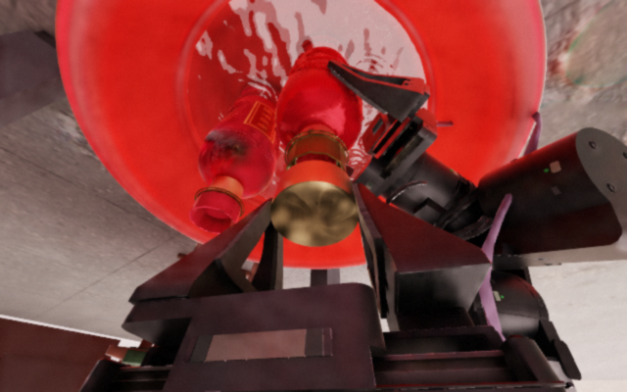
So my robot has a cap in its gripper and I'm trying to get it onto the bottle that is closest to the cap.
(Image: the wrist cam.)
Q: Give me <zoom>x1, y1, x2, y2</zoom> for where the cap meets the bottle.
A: <zoom>220, 120, 380, 280</zoom>
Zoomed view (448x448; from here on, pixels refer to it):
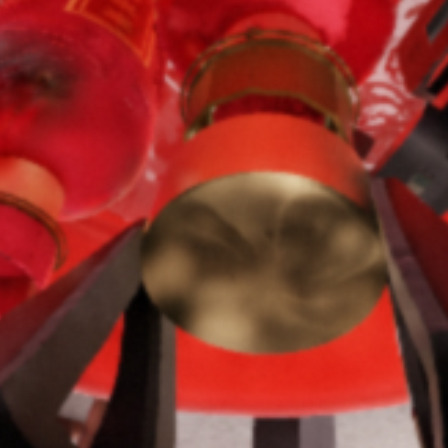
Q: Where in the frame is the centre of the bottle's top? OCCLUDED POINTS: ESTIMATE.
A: (266, 159)
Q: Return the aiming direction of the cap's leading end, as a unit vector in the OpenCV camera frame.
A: [0.03, -0.61, 0.79]
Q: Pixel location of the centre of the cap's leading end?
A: (266, 207)
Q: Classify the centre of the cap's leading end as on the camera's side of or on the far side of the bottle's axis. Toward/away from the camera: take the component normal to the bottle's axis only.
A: camera's side
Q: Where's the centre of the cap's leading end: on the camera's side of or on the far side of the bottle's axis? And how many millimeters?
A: camera's side, 2 mm
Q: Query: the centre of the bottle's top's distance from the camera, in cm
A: 15.1 cm
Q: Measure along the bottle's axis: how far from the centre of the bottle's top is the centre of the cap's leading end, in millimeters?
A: 18 mm
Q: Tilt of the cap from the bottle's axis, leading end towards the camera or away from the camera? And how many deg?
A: away, 9 degrees
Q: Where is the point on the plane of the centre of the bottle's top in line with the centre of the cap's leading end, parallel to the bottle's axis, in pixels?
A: (269, 153)
